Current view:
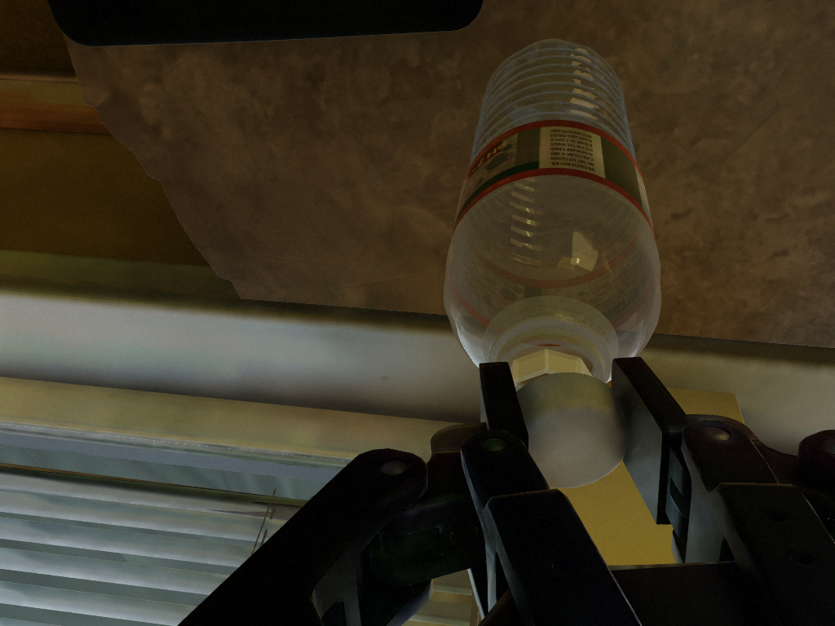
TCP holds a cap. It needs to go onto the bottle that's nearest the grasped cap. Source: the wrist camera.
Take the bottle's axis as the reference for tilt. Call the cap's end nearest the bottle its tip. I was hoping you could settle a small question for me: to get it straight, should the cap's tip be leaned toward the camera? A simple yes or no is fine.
Yes
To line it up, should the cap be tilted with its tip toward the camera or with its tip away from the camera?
Tilt it 5° with its tip toward the camera.
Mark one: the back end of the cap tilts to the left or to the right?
right
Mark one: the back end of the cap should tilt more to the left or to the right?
left
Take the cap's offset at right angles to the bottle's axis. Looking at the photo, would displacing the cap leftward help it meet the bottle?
Yes
